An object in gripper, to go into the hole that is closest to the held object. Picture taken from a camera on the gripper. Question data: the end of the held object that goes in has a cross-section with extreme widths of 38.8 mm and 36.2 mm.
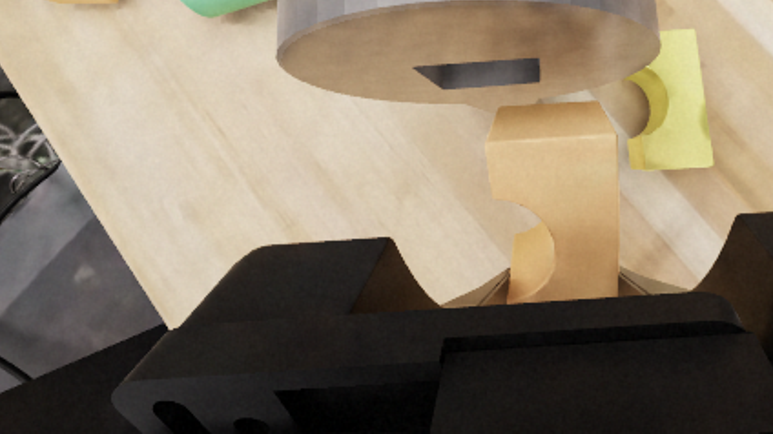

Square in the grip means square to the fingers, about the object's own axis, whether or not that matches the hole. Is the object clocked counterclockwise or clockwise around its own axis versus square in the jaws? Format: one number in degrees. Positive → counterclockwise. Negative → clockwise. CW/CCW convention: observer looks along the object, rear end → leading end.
+0.4

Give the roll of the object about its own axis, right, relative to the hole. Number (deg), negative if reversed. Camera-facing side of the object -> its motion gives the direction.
-1.5

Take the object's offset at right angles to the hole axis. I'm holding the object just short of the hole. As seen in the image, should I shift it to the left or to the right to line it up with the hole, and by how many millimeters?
To the left, 21.0 mm

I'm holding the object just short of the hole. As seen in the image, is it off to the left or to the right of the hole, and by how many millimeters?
To the right, 21.0 mm

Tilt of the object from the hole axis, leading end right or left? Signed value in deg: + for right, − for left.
-1.8

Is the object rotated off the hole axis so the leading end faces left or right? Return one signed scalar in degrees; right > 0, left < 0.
-1.8

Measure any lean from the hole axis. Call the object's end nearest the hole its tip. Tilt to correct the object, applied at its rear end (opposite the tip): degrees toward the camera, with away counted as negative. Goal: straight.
27.2°

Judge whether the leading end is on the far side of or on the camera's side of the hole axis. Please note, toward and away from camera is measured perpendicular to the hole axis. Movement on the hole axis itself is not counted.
Camera's side
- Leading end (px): (549, 116)
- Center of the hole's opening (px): (484, 75)
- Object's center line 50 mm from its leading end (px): (558, 242)
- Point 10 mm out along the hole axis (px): (486, 103)
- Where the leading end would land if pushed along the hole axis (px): (545, 66)
